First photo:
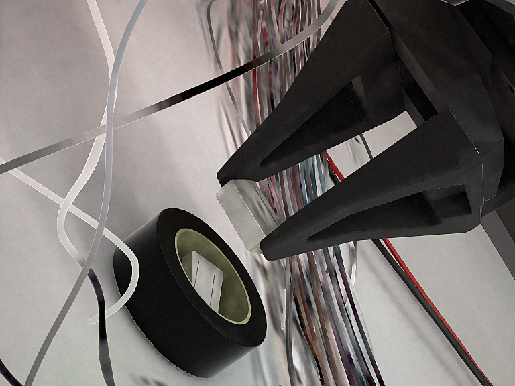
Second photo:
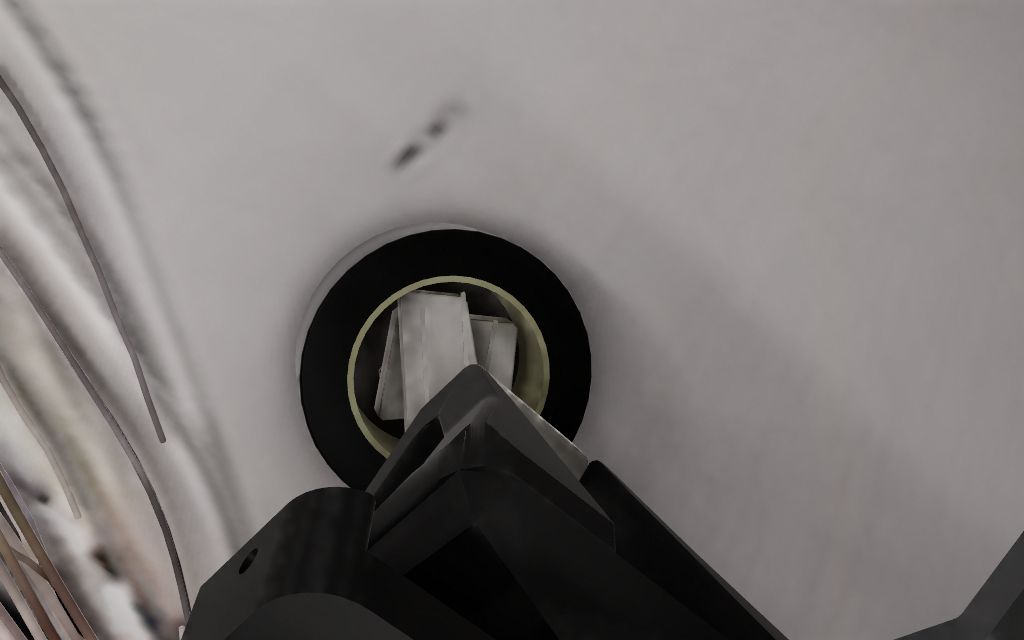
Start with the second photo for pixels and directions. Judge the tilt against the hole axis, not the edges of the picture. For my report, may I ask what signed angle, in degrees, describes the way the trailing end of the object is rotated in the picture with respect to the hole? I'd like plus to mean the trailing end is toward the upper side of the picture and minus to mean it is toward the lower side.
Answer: -3°
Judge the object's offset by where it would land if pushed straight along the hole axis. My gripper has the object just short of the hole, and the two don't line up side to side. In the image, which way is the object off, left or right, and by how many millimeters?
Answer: Right, 6 mm
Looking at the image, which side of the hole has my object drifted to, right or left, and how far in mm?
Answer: Right, 6 mm
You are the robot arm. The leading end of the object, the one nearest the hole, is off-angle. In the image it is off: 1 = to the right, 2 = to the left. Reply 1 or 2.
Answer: 2
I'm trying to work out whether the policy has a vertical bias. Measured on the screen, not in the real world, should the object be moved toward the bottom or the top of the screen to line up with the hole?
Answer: Top
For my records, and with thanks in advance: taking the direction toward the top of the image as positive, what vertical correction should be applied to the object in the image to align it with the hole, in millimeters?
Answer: +11 mm
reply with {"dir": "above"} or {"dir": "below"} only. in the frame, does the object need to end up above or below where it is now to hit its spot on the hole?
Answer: {"dir": "above"}
